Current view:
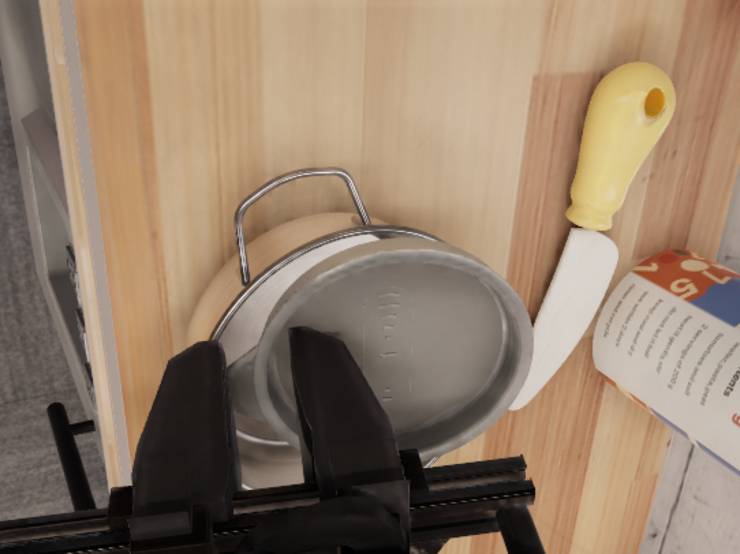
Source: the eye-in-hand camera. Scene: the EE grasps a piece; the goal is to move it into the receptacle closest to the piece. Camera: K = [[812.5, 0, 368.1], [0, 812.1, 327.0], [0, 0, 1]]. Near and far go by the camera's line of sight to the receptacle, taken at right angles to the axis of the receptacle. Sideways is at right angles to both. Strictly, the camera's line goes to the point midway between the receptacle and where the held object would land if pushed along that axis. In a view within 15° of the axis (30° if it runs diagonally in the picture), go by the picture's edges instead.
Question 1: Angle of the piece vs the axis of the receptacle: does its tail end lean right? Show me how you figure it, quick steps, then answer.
Leading end at (389, 348)
10 mm back along its center line: (397, 376)
If it were straight, that would be at (410, 368)
The difference has a component of 14.9 px left
At about 4.46 px/mm, that's 14.9 / 4.46 = 3.3 mm
Its tail end leans asin(3.3 / 10) = 19° that way, so its leading end points right
=> No
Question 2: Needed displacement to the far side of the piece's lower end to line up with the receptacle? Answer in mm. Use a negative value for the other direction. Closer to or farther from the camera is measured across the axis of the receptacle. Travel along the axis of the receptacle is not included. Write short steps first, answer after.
Leading end at (389, 348), receptacle at (356, 384)
Gap along the axis ≈ 35.0 mm
Pushed straight in, it lands at (327, 288)
Its miss has a component of 89.2 px to the near side
Scale that way ≈ 2.82 px/mm
Offset = 89.2 / 2.82 = 31.6 mm
=> 31.6
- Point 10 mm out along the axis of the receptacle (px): (371, 402)
